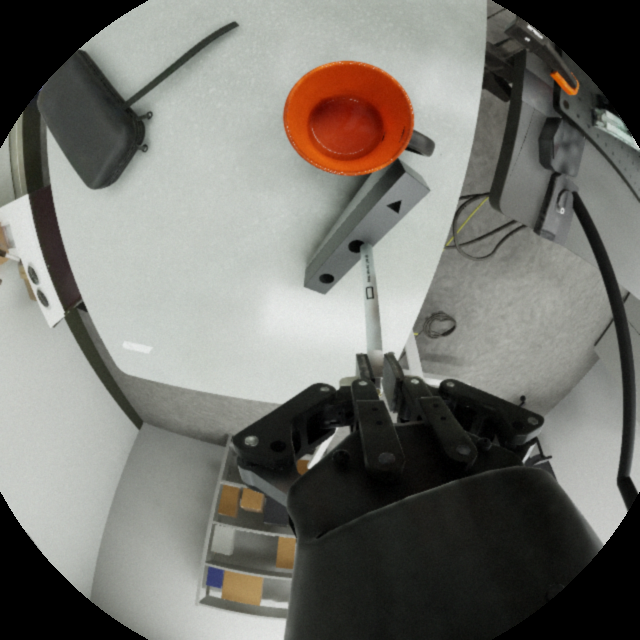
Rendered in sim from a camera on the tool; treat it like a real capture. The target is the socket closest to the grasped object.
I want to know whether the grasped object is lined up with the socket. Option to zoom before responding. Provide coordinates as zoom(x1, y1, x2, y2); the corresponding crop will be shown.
zoom(310, 210, 410, 310)
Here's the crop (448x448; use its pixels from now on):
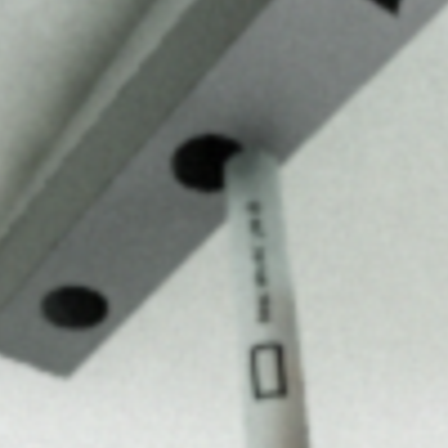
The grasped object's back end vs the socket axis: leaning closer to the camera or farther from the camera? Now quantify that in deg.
2° farther
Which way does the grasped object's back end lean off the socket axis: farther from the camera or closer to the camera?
farther
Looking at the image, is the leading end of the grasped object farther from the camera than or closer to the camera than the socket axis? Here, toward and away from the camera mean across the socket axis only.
closer
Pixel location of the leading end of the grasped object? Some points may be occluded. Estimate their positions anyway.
[250, 166]
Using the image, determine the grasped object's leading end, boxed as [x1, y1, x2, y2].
[223, 146, 277, 185]
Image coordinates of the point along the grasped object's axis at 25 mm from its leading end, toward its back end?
[261, 261]
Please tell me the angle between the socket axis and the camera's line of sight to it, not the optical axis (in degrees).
42
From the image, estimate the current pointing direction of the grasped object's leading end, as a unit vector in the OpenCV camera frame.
[0.04, -0.87, 0.49]
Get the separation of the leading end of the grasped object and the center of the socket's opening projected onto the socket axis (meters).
0.005
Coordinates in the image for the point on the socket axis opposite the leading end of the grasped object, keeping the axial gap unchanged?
[211, 180]
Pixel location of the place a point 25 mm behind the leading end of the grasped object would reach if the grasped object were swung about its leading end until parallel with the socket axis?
[261, 257]
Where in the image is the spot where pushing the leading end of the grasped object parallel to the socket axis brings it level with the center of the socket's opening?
[248, 149]
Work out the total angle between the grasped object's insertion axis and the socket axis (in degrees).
2
